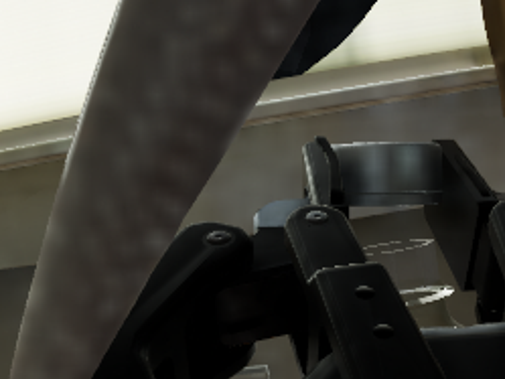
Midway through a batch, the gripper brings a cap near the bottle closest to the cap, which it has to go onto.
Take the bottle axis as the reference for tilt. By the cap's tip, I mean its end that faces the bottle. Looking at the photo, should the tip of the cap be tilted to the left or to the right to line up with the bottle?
To the right.
